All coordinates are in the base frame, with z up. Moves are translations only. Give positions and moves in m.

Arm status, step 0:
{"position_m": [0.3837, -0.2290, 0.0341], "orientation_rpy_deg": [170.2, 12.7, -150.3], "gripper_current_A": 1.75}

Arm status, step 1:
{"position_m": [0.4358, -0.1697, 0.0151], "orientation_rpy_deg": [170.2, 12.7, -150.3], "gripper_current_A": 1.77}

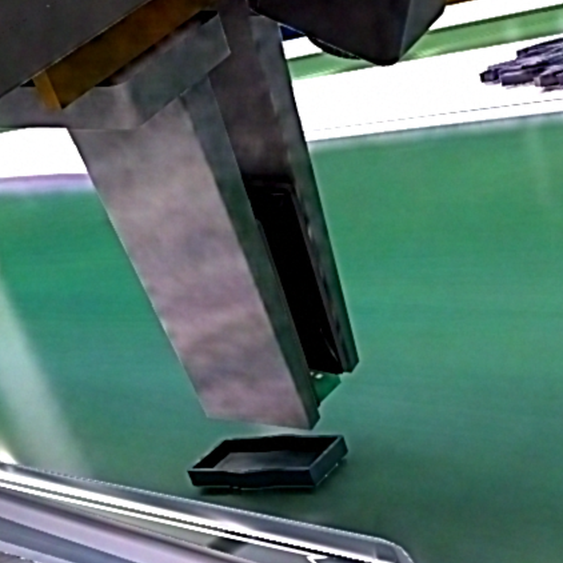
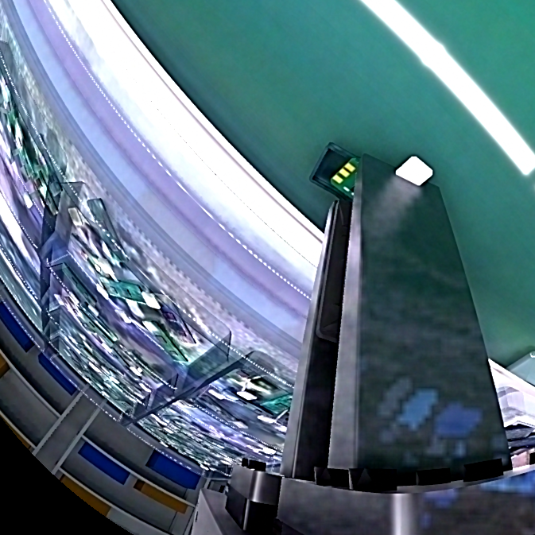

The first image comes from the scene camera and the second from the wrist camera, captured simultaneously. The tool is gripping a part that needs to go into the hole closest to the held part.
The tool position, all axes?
[0.4358, -0.1697, 0.0151]
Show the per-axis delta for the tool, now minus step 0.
[0.0521, 0.0593, -0.0190]
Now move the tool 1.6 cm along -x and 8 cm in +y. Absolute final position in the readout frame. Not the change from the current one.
[0.4198, -0.0897, 0.0151]
